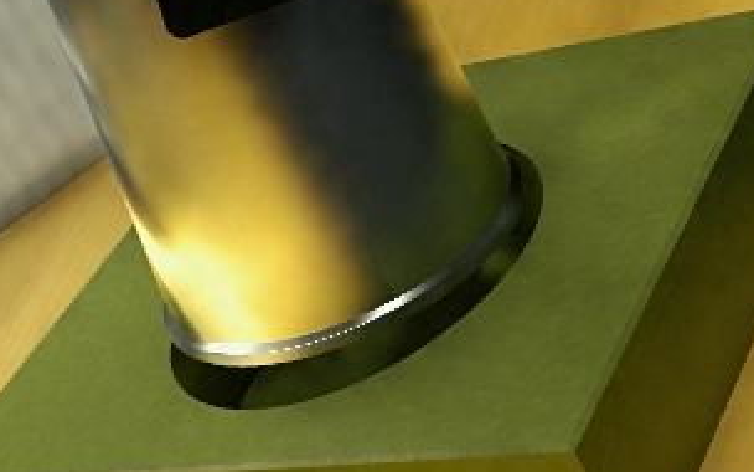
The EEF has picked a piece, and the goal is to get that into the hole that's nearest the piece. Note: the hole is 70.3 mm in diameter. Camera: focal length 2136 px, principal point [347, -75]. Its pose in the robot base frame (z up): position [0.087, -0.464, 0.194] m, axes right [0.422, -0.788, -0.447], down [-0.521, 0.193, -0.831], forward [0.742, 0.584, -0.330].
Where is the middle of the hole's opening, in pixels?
[353, 266]
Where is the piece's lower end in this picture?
[344, 248]
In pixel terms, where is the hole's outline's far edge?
[309, 189]
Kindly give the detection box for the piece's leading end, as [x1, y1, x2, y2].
[167, 144, 525, 365]
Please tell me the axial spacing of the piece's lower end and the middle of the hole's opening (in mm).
3.6 mm
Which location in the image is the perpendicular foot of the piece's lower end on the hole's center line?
[343, 249]
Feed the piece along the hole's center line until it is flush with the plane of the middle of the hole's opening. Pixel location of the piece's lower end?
[353, 265]
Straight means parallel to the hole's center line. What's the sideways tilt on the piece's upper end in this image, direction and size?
Right, 5°
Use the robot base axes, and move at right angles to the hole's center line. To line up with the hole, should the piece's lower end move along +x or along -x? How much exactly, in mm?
-x, 0.3 mm
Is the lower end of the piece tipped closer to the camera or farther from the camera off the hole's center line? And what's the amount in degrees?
Closer, 1°
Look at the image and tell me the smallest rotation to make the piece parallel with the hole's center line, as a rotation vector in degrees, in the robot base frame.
[-3, -5, 0]
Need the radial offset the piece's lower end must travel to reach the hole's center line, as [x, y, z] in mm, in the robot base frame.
[-0.3, -0.1, 0.0]
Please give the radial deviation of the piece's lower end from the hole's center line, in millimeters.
0.3 mm
